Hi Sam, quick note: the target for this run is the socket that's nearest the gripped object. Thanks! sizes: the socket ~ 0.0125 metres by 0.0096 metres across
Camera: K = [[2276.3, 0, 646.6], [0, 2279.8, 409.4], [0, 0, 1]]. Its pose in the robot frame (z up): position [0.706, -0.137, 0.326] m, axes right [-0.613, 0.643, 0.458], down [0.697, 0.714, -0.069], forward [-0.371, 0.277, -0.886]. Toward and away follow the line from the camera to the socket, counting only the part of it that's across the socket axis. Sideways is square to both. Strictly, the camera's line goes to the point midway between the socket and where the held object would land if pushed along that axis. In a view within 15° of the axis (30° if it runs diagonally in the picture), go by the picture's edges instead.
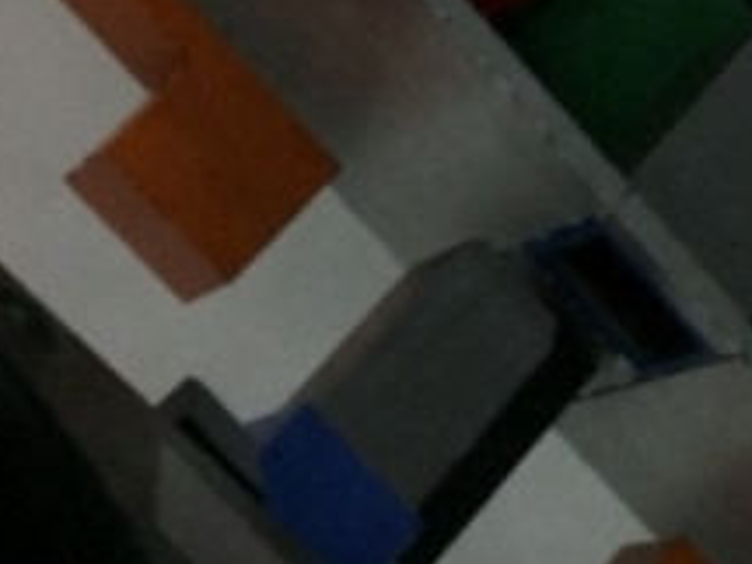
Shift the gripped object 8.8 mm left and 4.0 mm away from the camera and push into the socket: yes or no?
No. That move goes the wrong way. Swing the gripped object's back end 2.1 degrees away from the camera, pivoting on its leading end. Move the gripped object 8.8 mm right and 4.0 mm away from the camera. Then push it straight in.
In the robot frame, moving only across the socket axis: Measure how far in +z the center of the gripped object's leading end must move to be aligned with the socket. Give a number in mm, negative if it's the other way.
-1.7
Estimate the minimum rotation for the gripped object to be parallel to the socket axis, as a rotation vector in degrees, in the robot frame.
[0, 2, 0]
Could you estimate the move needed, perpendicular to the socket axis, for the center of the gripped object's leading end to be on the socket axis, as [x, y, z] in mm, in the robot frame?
[0.2, 9.5, -1.7]
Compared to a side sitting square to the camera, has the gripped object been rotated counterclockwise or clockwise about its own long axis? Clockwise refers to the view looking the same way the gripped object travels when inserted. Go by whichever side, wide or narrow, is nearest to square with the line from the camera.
clockwise
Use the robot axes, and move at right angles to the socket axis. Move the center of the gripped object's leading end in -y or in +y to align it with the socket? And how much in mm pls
+y, 9.5 mm
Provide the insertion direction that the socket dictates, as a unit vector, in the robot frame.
[-1.00, 0.00, -0.09]
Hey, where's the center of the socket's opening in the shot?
(619, 302)
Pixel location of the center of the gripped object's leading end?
(500, 285)
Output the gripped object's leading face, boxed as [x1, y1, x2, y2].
[436, 228, 565, 339]
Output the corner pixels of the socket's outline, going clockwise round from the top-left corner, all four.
(544, 259), (600, 237), (696, 346), (637, 363)
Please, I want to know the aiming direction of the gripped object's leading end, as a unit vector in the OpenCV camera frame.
[0.55, -0.68, 0.48]
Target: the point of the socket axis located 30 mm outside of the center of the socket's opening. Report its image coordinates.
(413, 542)
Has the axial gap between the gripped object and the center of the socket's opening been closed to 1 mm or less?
no
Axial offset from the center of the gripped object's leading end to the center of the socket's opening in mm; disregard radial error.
8.6 mm
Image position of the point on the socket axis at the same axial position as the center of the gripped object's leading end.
(562, 368)
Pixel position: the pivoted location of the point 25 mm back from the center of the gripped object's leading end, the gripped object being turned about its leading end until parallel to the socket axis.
(315, 490)
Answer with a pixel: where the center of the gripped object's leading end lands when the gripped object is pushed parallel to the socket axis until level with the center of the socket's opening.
(559, 220)
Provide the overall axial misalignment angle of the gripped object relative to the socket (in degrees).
2.2 degrees
